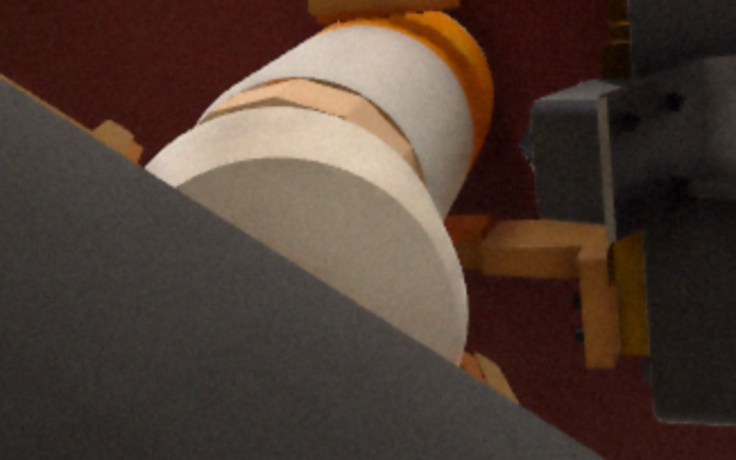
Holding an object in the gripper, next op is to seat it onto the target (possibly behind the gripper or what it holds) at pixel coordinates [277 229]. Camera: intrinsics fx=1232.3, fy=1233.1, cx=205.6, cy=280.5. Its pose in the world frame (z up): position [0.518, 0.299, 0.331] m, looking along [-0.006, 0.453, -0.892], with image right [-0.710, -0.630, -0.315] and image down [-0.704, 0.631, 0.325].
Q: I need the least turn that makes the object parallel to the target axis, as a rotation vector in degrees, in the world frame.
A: [-11, 11, 0]
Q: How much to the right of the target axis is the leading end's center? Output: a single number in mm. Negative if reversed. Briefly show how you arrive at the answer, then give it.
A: Leading end at [276, 275], target at [277, 229]
Gap along the axis ≈ 33.6 mm
Pushed straight on, it lands at [327, 213]
Its miss has a component of 49.7 px to the right
Scale that way ≈ 5.52 px/mm
Offset = 49.7 / 5.52 = 9.0 mm
Answer: +9.0
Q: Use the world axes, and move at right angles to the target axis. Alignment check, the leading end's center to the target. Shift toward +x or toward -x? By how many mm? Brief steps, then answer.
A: Move to the right ≈ -9.0 mm, along [-0.75, -0.66, 0.00]
Move toward the bottom of the picture ≈ 3.9 mm, along [-0.66, 0.75, 0.00]
x: -9.0 × -0.75 + 3.9 × -0.66 = 4.2 mm
Answer: +x, 4.2 mm
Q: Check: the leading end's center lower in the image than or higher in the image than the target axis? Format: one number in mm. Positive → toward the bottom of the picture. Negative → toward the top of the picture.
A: -3.9
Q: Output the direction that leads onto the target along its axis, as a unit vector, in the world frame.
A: [0.00, 0.00, -1.00]
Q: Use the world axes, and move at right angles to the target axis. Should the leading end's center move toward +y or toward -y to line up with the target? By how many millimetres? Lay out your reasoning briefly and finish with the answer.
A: Move to the right ≈ -9.0 mm, along [-0.75, -0.66, 0.00]
Move toward the bottom of the picture ≈ 3.9 mm, along [-0.66, 0.75, 0.00]
y: -9.0 × -0.66 + 3.9 × 0.75 = 8.9 mm
Answer: +y, 8.9 mm
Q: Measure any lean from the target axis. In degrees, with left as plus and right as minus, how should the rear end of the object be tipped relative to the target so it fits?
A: +15°
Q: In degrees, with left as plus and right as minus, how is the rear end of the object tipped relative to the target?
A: -15°
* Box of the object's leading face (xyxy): [108, 107, 448, 429]
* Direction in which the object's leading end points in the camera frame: [0.06, -0.33, 0.94]
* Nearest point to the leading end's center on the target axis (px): [219, 292]
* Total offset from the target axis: 9.8 mm
